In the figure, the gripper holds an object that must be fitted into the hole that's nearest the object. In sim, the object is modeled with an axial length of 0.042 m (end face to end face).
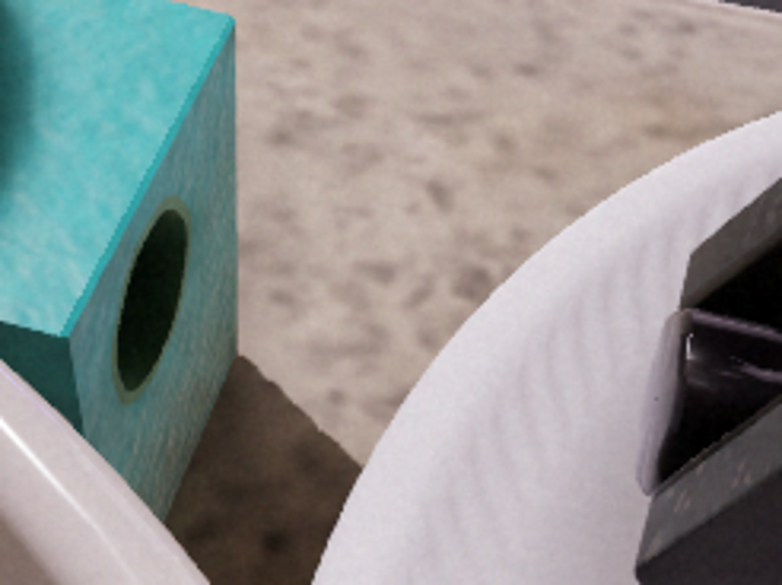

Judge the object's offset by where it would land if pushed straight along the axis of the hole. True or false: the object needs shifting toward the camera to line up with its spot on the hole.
False

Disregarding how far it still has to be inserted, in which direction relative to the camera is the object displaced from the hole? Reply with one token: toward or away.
toward

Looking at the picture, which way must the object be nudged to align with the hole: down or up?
Down

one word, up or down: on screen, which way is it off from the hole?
up
